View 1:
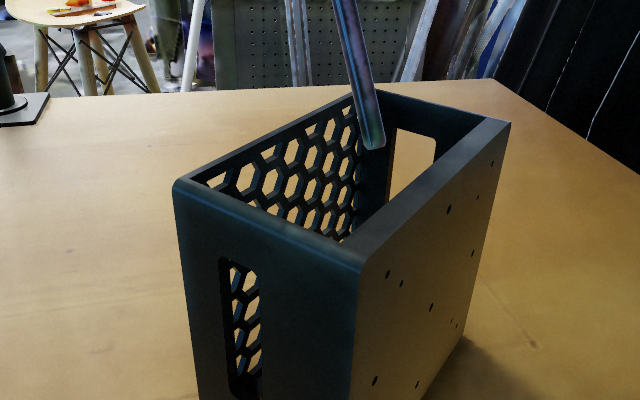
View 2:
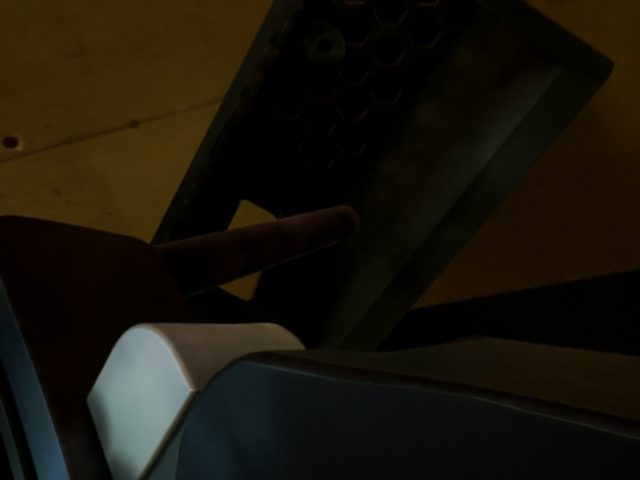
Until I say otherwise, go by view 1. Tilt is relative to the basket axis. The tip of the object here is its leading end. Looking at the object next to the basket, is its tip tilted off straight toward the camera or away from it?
Its tip is tilted off toward the camera.
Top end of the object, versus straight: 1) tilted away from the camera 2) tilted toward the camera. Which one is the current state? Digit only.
1
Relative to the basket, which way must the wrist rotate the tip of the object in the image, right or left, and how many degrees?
Left, 17 degrees
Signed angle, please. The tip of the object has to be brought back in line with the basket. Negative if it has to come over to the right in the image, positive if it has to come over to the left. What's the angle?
17°
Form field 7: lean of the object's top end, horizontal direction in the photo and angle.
Left, 17°
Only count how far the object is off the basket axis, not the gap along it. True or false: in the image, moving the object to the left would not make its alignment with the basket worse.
True
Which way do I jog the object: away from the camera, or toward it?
away
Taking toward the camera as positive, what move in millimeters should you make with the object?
-7.1 mm
